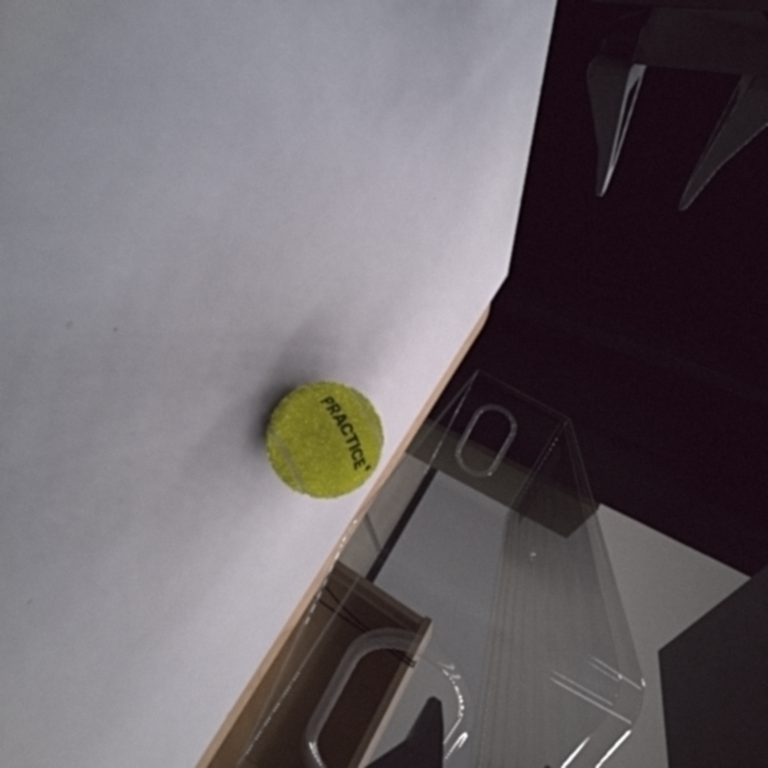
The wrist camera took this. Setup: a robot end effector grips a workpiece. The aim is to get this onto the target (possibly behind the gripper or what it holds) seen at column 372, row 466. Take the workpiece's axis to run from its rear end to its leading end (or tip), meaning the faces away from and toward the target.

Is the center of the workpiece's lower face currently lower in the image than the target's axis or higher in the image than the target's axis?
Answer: Higher
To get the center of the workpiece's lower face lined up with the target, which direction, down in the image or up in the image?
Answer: Down
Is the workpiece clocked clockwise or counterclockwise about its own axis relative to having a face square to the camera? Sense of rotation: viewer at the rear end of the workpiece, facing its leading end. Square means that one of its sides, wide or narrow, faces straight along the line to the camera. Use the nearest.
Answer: Counterclockwise
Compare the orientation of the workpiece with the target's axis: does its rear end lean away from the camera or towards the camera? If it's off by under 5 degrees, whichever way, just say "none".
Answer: Away
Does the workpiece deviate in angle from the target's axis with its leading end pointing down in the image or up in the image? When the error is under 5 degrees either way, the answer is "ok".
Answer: ok
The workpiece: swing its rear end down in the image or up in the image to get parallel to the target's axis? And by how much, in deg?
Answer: 1 degree up
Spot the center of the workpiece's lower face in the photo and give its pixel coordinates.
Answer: (408, 483)
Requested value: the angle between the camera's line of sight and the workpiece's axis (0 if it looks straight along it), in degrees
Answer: 87
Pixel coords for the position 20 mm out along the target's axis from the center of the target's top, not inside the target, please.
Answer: (403, 483)
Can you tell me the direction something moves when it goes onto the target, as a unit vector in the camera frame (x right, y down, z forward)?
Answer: [-0.84, -0.41, 0.35]
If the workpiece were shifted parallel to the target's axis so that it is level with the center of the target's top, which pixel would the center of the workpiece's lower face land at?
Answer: (372, 463)
